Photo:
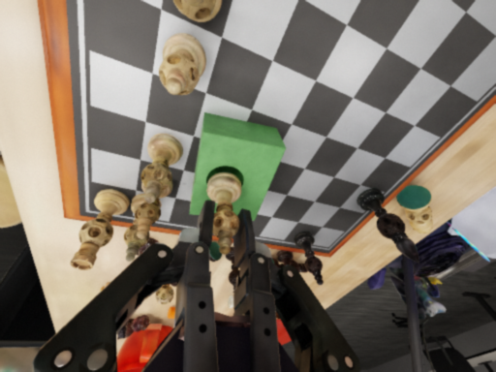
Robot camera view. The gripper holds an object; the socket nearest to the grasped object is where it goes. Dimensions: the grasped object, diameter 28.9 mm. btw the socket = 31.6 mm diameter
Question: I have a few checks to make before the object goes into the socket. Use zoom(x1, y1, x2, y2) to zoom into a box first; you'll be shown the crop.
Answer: zoom(160, 150, 280, 270)
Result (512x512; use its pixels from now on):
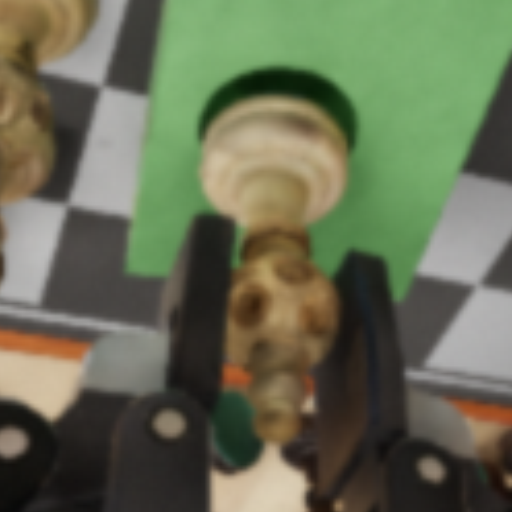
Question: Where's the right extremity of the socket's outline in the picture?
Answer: (358, 127)
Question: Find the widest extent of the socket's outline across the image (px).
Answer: 160
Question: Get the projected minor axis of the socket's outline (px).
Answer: 123
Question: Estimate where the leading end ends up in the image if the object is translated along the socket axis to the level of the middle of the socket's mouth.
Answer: (275, 147)
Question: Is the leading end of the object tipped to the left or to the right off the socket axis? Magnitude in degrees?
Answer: 1 degree right
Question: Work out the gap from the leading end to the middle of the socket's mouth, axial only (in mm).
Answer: 0
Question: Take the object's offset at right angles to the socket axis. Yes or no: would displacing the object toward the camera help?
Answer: Yes
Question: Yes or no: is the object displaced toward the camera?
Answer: No
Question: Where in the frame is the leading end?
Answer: (275, 148)
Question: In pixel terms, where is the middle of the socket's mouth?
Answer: (278, 132)
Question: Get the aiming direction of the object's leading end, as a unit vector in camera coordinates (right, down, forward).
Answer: [-0.10, -0.64, 0.76]
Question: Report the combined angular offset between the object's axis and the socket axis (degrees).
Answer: 1
